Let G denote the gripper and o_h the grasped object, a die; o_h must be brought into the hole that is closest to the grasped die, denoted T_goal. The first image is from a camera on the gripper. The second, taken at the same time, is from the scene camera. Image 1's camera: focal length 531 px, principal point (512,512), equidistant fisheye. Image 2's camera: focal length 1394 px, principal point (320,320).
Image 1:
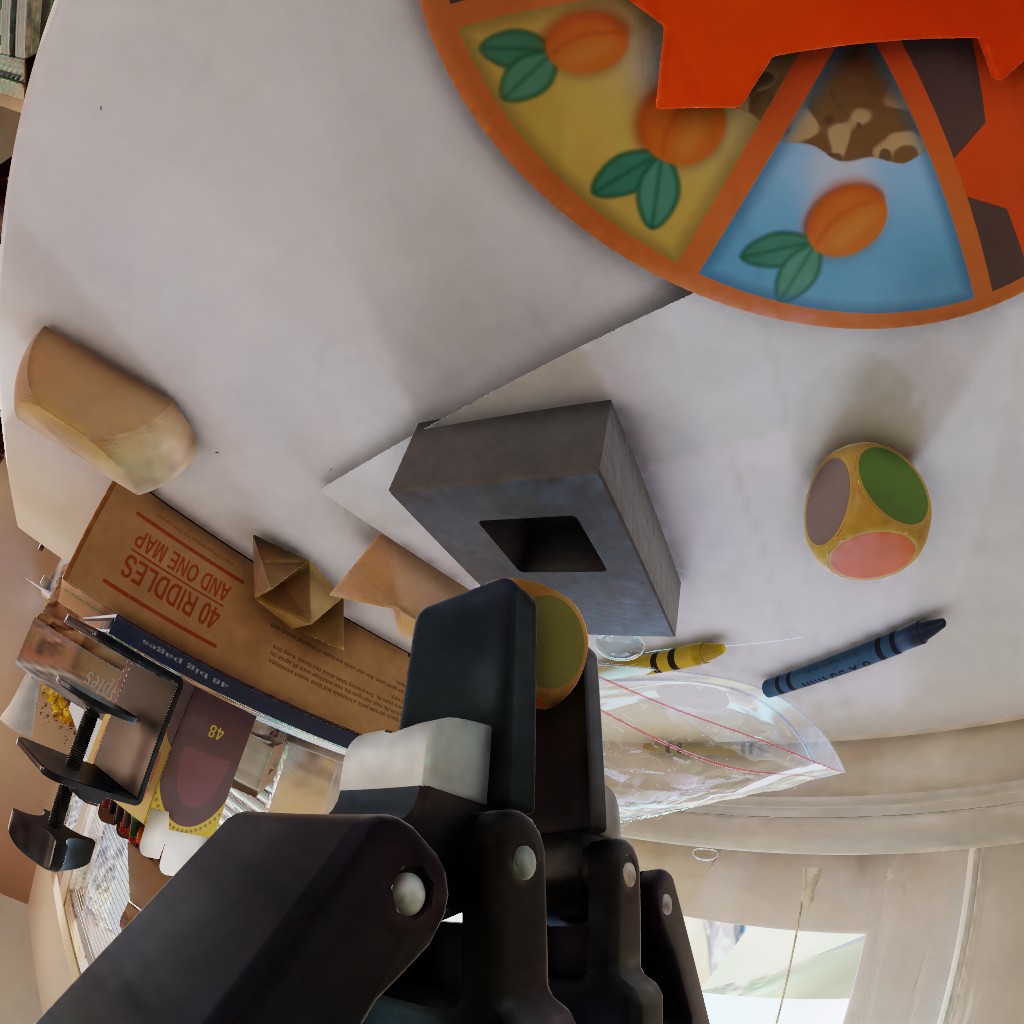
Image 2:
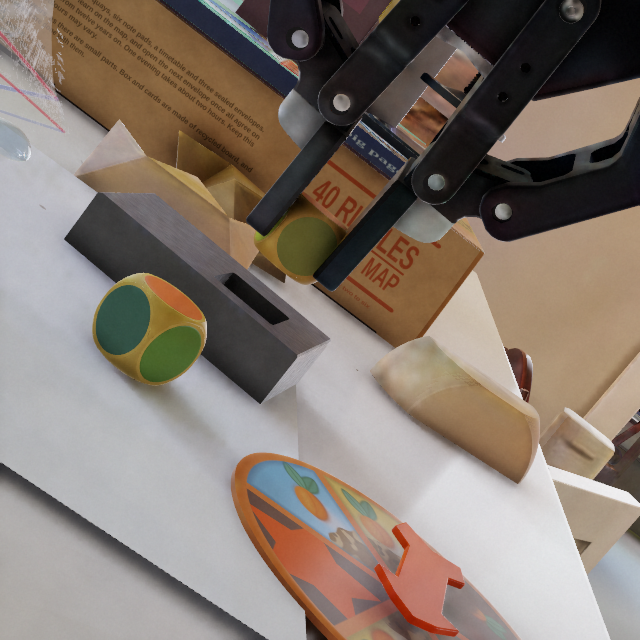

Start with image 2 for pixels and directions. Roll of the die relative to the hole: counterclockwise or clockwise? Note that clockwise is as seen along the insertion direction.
Counterclockwise

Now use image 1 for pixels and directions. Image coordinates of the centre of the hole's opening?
(544,547)

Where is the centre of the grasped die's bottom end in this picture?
(531,600)

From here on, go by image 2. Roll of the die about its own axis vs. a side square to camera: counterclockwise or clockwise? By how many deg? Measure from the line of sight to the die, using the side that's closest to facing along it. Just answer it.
17.2° counterclockwise

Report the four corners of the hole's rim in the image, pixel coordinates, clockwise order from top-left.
(212,276), (233,272), (290,318), (272,325)

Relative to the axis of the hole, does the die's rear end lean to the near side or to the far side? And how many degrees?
2.8° to the far side

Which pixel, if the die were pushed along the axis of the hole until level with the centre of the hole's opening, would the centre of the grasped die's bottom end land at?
(252,297)

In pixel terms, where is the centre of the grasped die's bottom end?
(279,263)

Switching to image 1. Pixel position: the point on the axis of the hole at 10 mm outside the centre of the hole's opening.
(534,590)

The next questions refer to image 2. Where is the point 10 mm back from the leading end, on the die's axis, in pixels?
(302,235)

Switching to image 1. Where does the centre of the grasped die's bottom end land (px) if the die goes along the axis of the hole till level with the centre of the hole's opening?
(544,547)

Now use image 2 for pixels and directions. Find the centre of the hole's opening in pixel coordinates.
(252,298)

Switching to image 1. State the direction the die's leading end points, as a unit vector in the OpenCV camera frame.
[0.29, -0.81, 0.52]

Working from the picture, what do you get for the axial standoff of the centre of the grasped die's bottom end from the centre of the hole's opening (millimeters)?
12.3

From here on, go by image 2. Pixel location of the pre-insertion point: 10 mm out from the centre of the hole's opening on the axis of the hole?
(274,270)
